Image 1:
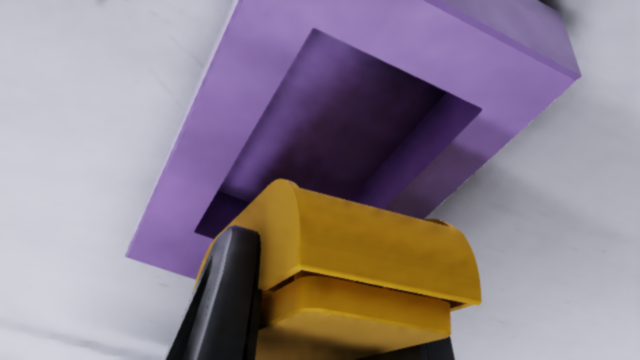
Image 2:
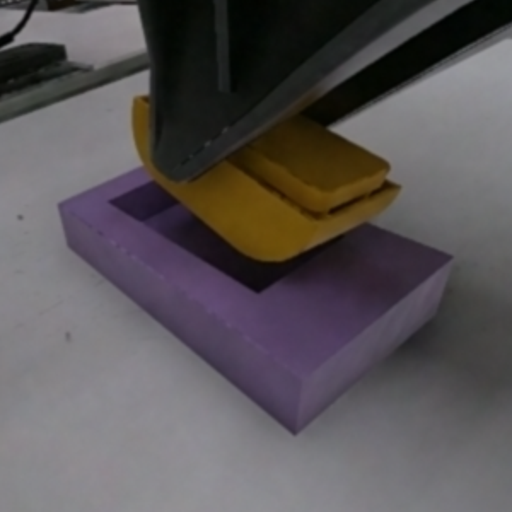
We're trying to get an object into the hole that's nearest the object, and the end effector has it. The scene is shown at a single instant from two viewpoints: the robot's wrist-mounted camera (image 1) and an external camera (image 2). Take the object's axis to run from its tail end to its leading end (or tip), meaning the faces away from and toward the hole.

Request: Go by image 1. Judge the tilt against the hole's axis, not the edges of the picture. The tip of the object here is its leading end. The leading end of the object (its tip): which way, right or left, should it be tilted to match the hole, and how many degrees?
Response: Right, 3°
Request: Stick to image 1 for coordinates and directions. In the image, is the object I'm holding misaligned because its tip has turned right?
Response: No
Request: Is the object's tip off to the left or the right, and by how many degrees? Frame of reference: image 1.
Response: The left, 3°
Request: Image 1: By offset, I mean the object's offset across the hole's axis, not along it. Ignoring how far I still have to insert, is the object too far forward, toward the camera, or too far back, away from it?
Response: It's too far back.
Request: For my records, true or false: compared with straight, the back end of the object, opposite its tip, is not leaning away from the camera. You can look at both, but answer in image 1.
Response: False
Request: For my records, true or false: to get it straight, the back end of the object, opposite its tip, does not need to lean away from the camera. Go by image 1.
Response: True
